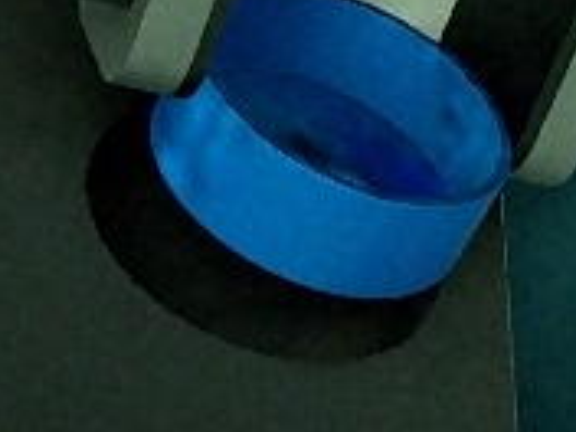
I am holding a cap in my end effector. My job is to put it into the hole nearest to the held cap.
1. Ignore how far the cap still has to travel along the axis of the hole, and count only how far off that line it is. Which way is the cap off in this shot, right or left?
It's off to the right.

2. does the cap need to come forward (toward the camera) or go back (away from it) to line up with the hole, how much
forward, 4.3 mm

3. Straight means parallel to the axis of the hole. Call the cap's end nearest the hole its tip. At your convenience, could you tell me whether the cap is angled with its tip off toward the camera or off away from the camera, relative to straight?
Toward

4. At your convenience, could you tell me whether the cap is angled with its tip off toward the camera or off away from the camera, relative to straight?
Toward

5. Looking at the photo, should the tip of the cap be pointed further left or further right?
It should be pointed further right.

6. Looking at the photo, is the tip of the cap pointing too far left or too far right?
It's pointing too far left.
